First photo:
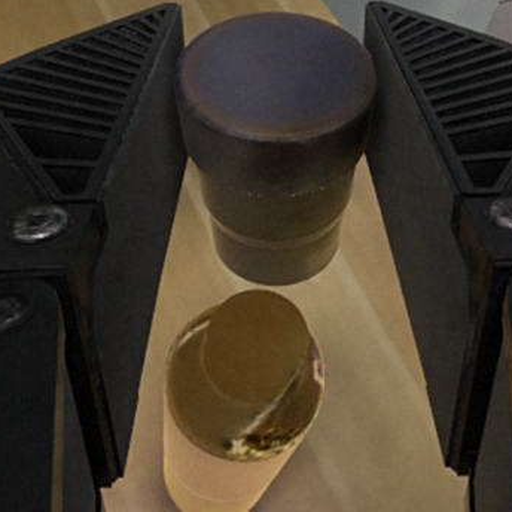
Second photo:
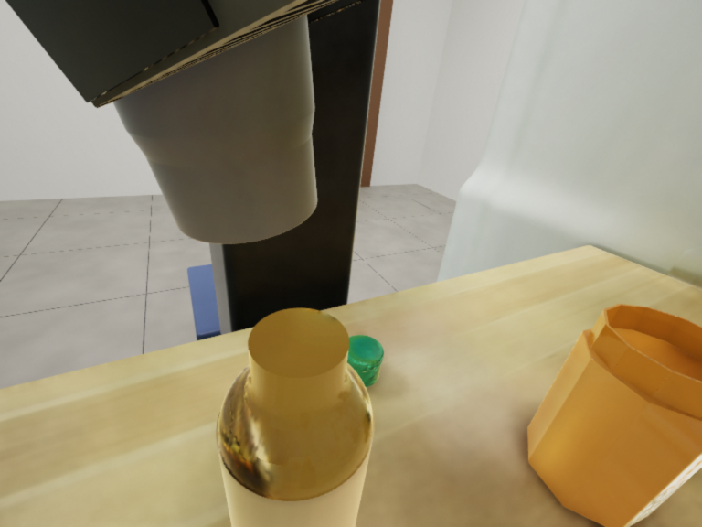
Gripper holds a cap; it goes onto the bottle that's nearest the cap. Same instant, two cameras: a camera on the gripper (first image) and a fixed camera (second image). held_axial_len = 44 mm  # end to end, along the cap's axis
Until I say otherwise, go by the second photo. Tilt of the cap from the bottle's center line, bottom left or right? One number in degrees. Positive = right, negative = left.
9

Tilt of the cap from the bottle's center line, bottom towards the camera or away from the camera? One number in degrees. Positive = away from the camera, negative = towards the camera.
7
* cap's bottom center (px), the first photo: (276,233)
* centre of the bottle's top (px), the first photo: (258,336)
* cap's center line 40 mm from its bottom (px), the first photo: (273,89)
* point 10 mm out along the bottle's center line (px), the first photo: (263,321)
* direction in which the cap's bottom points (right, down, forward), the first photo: [-0.01, 0.68, 0.73]
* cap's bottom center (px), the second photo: (250,206)
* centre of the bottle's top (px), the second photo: (299,338)
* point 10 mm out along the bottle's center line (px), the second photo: (300,305)
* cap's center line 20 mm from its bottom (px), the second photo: (222,91)
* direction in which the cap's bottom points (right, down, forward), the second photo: [0.03, 0.79, 0.61]
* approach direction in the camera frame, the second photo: [-0.10, 0.87, 0.47]
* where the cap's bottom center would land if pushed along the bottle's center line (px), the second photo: (257,337)
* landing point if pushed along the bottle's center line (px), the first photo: (258,297)
